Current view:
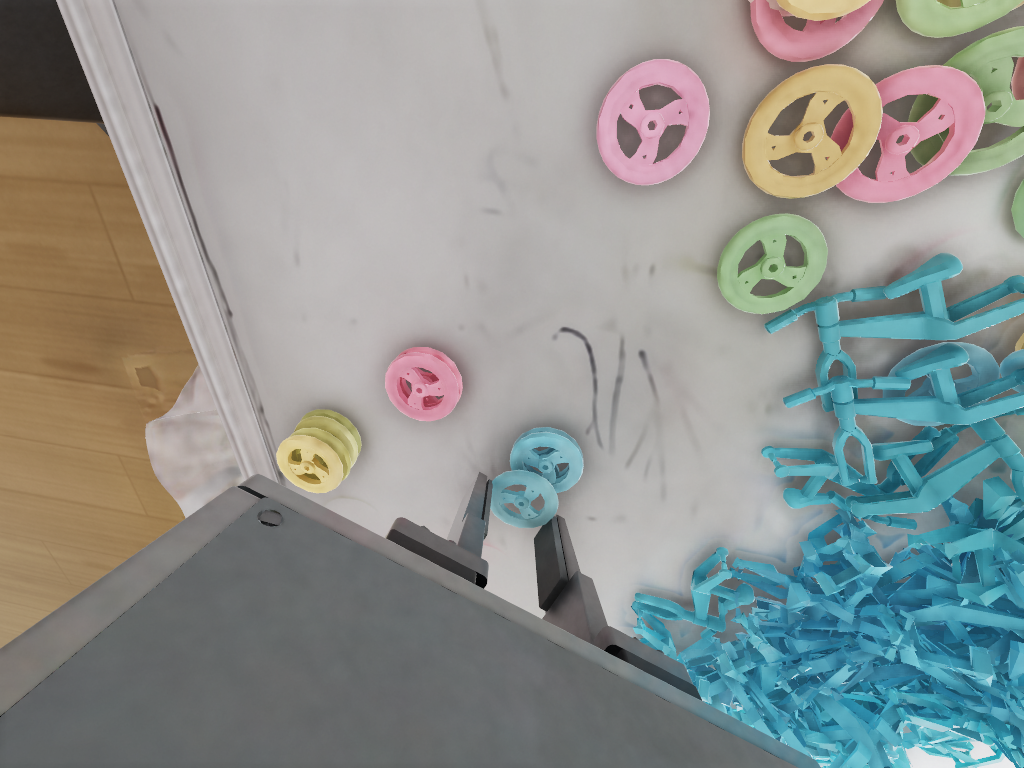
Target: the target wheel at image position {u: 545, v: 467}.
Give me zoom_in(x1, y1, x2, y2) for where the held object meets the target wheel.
zoom_in(400, 420, 600, 620)
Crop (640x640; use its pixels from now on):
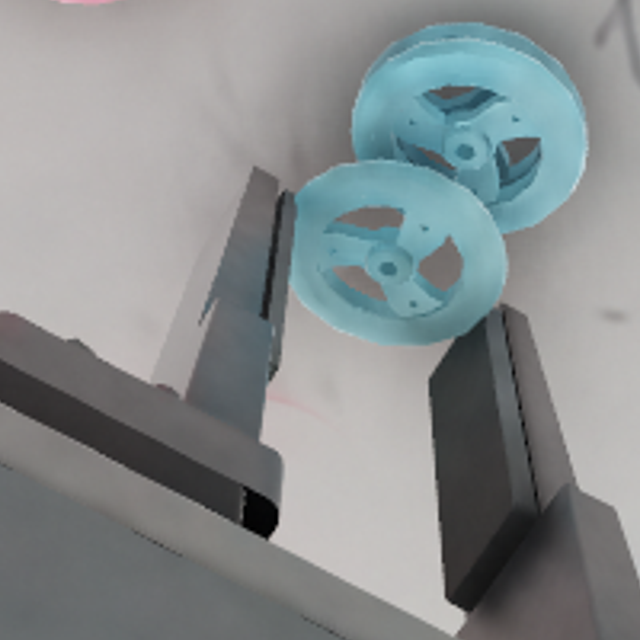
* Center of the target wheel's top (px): (465, 152)
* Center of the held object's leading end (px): (393, 242)
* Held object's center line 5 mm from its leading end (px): (388, 269)
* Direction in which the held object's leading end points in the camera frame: [0.17, -0.47, 0.87]
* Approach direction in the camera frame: [0.18, -0.46, 0.87]
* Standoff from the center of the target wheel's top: 1 mm
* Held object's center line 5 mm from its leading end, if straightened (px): (387, 269)
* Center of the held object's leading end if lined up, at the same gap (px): (464, 158)
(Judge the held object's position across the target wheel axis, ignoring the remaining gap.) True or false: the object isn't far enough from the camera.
False
